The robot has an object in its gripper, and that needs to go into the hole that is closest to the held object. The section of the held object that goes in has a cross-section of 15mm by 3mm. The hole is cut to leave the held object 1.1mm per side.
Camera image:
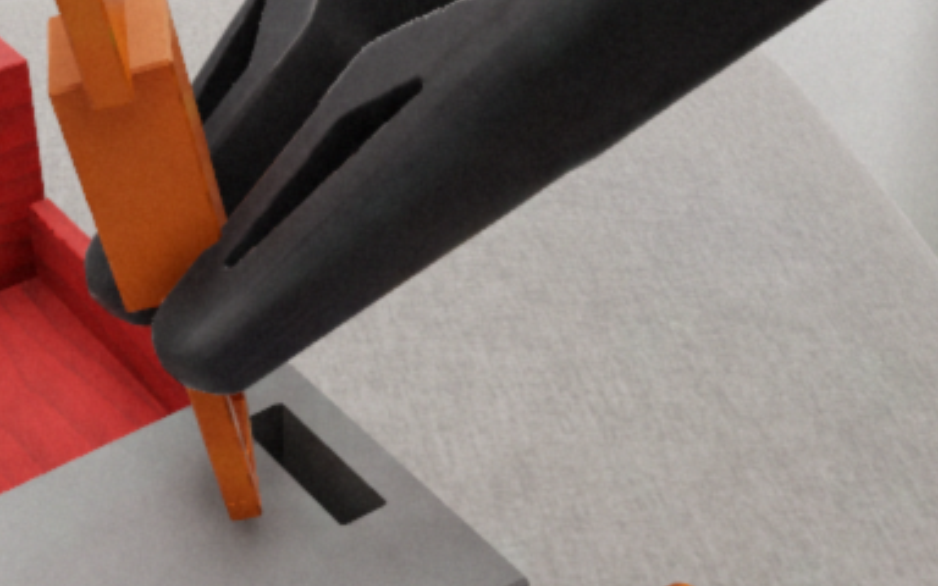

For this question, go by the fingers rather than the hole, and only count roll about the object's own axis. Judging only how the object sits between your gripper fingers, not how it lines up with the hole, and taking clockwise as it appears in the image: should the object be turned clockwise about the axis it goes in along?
No
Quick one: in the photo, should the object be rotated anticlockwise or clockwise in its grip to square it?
It should be rotated anticlockwise in its grip.
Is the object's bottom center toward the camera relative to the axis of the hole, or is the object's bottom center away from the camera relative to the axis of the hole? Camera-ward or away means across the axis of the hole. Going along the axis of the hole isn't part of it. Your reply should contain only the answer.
toward
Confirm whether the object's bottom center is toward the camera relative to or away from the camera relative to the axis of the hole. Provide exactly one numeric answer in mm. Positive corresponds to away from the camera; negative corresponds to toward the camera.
-1
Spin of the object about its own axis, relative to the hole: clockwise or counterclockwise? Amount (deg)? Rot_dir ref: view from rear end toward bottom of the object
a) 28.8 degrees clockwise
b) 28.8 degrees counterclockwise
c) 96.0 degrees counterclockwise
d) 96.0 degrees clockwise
a
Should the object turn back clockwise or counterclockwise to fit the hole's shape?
counterclockwise
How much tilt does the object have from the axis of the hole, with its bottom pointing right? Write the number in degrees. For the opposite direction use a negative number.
9.6
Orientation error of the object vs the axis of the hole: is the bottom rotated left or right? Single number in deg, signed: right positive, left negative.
9.6
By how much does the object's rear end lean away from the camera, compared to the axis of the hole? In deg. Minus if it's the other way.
-5.0
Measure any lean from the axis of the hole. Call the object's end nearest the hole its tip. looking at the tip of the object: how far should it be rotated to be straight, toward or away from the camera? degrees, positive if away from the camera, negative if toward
-5.0°
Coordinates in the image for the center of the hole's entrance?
(310, 461)
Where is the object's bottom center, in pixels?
(239, 459)
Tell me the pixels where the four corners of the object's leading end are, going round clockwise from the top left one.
(217, 405), (247, 399), (263, 517), (231, 523)
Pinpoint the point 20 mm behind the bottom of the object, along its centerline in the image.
(192, 309)
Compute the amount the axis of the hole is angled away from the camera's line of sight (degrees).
45.4
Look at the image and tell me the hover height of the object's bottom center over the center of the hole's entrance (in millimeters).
2
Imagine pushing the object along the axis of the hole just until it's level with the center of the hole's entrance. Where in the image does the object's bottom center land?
(240, 472)
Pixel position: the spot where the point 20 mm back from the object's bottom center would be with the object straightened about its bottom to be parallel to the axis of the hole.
(231, 292)
